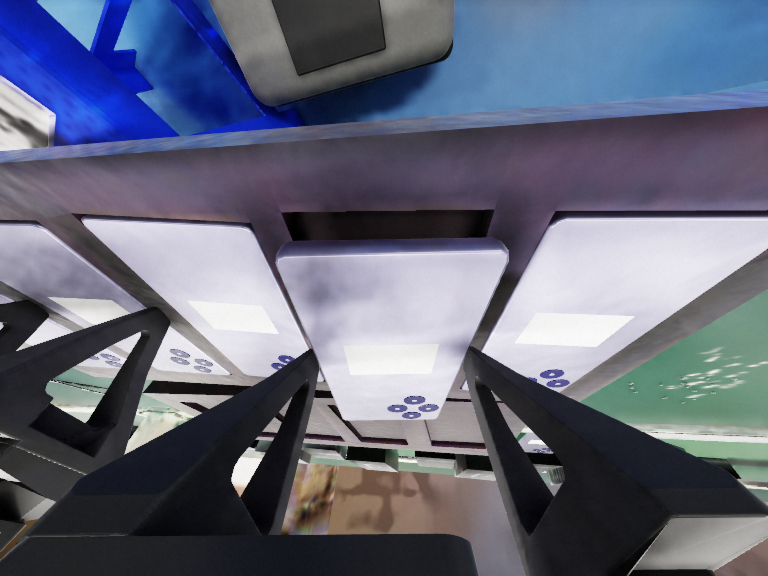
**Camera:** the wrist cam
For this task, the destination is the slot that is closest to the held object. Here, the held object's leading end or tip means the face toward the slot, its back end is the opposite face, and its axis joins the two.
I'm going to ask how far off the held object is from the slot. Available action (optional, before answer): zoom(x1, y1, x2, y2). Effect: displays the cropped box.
zoom(220, 40, 620, 440)
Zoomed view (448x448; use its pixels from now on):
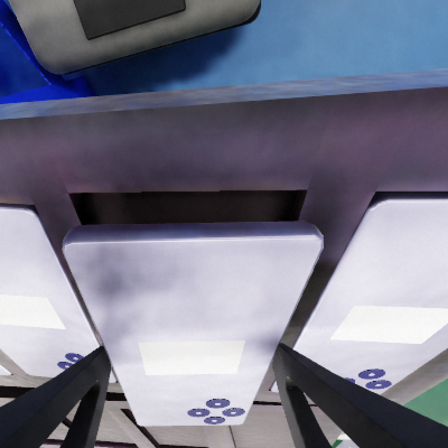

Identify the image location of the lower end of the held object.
(190, 357)

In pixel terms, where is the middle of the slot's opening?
(191, 329)

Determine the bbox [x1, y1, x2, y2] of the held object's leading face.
[64, 218, 319, 413]

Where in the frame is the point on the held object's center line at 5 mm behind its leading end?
(191, 367)

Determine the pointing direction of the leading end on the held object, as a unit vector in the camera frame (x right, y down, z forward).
[-0.01, -0.69, 0.73]

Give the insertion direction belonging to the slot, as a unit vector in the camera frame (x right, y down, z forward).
[0.08, -0.72, 0.68]

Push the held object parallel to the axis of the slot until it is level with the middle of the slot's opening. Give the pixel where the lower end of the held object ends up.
(192, 332)

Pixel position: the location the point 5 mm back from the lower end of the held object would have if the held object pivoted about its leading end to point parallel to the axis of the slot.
(190, 367)

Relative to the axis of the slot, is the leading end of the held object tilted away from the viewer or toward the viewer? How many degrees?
away, 3°

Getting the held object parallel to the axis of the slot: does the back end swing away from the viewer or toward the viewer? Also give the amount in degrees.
away, 3°

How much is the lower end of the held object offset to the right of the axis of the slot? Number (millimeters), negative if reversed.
0.7

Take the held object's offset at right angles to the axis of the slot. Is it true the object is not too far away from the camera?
No

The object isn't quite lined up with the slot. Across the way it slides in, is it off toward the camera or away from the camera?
away

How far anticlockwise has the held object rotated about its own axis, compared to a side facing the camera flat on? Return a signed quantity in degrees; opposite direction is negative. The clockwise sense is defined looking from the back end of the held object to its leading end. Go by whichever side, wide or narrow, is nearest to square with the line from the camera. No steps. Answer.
-1

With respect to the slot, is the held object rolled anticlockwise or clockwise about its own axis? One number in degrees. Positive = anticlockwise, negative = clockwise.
-2

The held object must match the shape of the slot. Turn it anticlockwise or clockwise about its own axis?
anticlockwise

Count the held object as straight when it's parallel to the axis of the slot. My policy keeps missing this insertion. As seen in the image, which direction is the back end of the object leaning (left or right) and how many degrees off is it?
Right, 5 degrees
